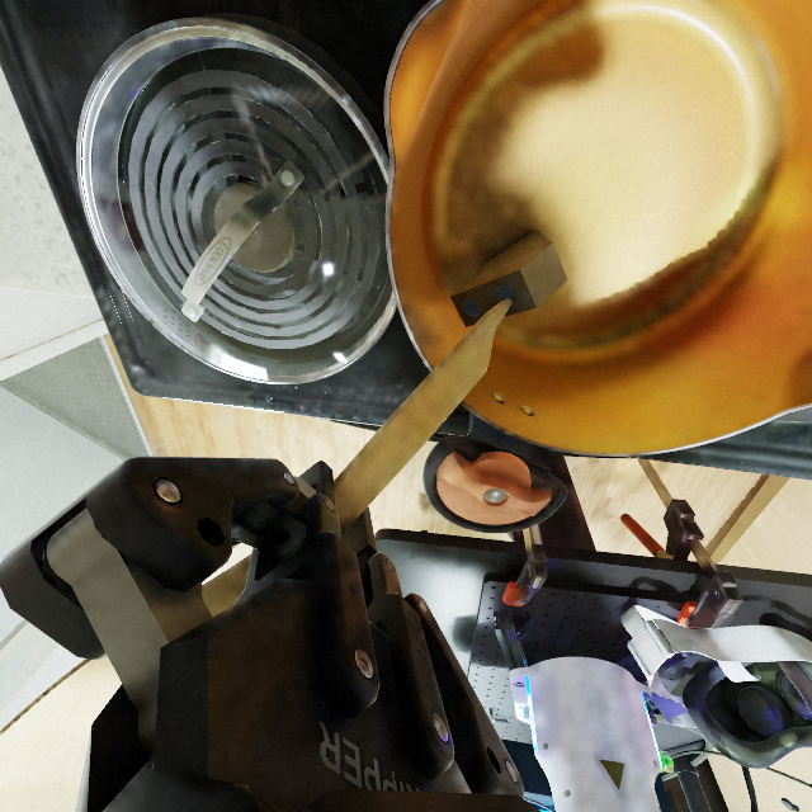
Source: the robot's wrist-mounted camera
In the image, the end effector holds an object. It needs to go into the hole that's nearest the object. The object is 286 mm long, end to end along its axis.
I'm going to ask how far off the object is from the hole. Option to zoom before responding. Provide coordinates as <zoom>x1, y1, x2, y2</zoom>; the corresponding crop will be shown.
<zoom>430, 240, 560, 370</zoom>
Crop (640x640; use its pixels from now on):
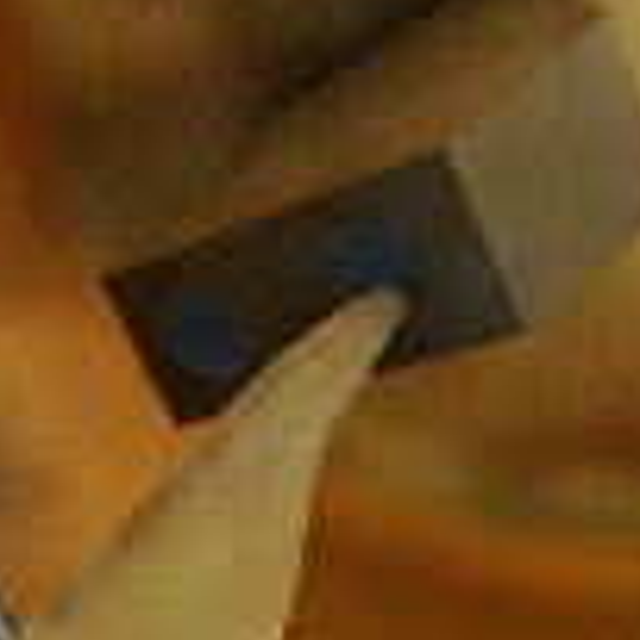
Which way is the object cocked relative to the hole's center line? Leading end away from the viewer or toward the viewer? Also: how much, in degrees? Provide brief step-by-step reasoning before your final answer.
If it were straight, the object would be seen about 42° from end-on
It's seen about 46° from end-on
Its rear end leans 46 - 42 = 4° away from the viewer, so its leading end points toward the viewer
So: 4 degrees toward
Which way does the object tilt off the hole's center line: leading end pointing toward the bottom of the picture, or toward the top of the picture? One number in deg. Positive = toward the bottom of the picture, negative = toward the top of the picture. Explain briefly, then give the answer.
Leading end at [388, 298]
50 mm back along its center line: [136, 569]
If it were straight, that would be at [117, 524]
The difference has a component of 47.2 px toward the bottom of the picture
At about 9.66 px/mm, that's 47.2 / 9.66 = 4.9 mm
Its rear end leans asin(4.9 / 50) = 6° that way, so its leading end points toward the top of the picture
So: -6
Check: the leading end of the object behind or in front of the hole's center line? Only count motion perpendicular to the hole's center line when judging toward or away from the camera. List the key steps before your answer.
Leading end at [388, 298], hole at [375, 279]
Gap along the axis ≈ 5.1 mm
Pushed straight in, it lands at [412, 278]
Its miss has a component of 29.3 px toward the viewer
Scale that way ≈ 6.89 px/mm
Offset = 29.3 / 6.89 = 4.3 mm
So: in front
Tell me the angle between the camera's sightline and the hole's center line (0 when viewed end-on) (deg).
42
